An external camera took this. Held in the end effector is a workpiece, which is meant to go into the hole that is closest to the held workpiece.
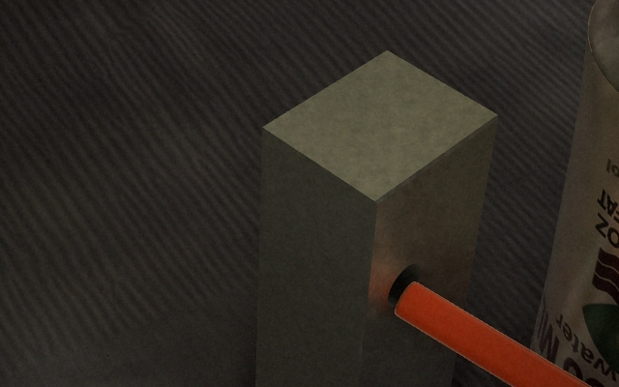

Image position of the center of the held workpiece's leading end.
[405, 298]
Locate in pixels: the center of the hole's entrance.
[404, 284]
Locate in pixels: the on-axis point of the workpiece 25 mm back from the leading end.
[508, 360]
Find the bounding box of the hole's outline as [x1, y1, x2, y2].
[387, 263, 420, 306]
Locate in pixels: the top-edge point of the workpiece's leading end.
[415, 281]
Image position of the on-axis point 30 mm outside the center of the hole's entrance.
[519, 364]
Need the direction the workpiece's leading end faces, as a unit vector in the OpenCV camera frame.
[-0.81, -0.47, 0.36]
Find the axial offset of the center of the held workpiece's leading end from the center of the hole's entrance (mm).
1.9 mm
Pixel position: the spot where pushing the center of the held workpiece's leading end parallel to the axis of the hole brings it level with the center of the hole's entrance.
[398, 293]
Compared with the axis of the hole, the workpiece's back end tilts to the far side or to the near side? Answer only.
far side
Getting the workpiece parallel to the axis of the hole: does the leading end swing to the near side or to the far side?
far side
